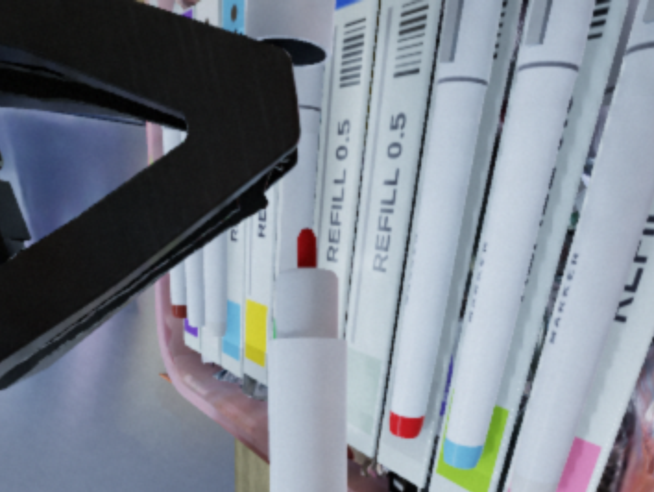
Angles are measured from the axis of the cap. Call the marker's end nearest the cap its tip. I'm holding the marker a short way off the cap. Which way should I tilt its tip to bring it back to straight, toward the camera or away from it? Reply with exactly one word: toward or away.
toward
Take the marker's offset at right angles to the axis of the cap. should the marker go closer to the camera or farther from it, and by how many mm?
farther from the camera, 3.7 mm
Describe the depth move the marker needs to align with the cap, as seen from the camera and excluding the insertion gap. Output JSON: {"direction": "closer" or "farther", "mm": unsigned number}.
{"direction": "farther", "mm": 3.7}
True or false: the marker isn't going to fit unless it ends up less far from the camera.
False
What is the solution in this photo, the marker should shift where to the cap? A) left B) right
A
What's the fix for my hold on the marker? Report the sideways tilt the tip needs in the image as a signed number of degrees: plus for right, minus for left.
3°
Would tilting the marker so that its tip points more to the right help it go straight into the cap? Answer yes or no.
yes
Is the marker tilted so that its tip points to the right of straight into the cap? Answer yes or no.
no
